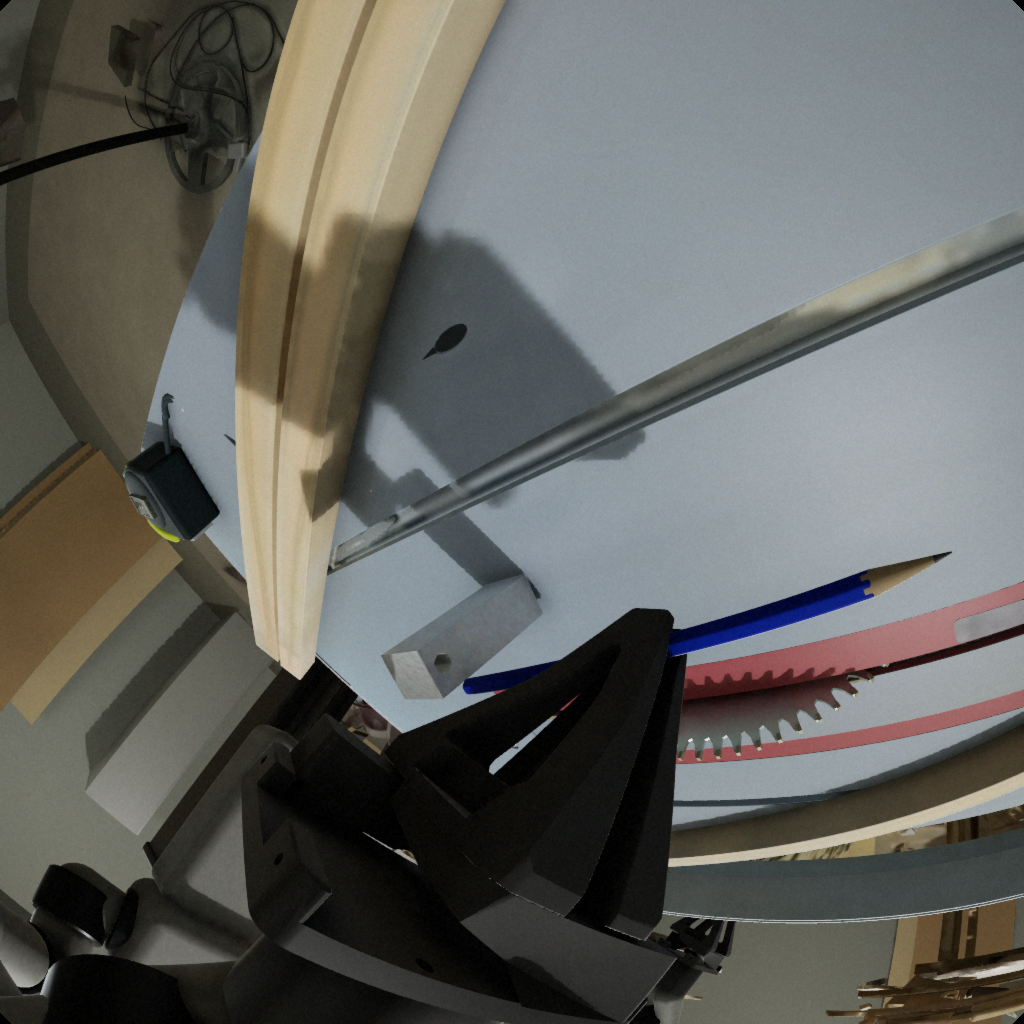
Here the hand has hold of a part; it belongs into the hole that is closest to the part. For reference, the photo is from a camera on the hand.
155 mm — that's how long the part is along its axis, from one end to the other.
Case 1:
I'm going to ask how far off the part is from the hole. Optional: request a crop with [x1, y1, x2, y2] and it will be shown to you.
[420, 630, 540, 750]
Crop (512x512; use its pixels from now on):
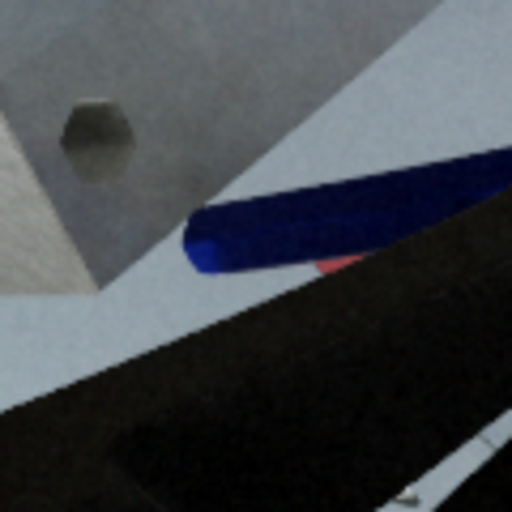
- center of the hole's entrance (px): (98, 141)
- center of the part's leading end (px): (201, 243)
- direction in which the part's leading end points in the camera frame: [-0.68, 0.36, 0.64]
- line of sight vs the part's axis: 39 degrees

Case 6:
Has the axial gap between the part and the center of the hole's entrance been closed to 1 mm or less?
no
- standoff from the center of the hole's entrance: 7 mm
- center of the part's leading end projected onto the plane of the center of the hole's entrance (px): (147, 245)
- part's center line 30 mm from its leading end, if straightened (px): (458, 226)
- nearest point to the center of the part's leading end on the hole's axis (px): (152, 135)

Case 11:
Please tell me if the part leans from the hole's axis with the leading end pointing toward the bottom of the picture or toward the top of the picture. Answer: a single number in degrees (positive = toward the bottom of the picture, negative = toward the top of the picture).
4

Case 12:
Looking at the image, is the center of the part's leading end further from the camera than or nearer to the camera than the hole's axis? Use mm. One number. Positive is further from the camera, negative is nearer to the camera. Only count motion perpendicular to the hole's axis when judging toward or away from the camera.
4

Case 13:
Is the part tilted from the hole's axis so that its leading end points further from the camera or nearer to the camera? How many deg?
further, 1 degree
